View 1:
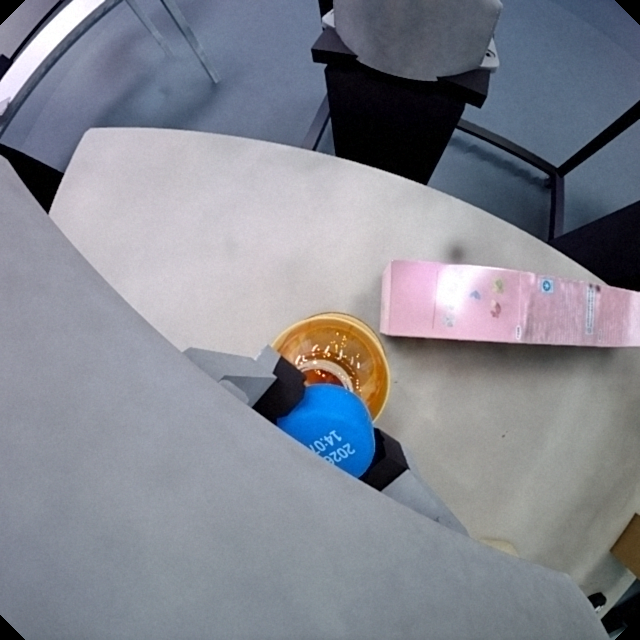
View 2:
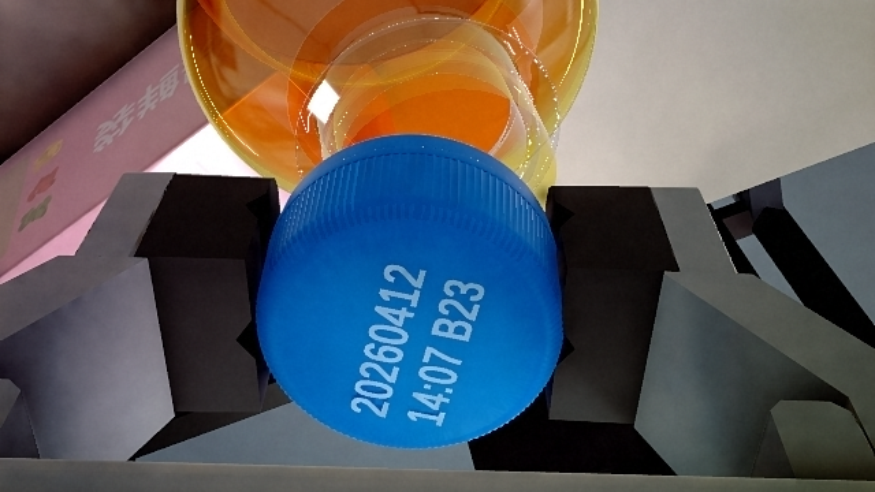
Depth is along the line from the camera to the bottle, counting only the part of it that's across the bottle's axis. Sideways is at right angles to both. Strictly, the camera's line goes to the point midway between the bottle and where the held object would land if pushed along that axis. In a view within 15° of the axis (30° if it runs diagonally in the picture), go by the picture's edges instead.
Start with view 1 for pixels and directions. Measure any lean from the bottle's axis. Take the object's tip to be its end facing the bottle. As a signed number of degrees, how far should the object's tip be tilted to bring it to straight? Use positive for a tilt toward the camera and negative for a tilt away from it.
-13°

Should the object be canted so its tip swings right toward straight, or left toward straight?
Right

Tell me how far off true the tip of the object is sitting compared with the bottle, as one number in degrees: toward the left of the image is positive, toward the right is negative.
8°

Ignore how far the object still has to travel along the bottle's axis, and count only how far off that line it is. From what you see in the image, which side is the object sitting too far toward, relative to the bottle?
The right

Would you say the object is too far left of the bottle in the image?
No

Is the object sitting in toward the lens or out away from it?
out

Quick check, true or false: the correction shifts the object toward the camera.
True

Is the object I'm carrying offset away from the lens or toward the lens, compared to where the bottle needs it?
It's offset away from the lens.
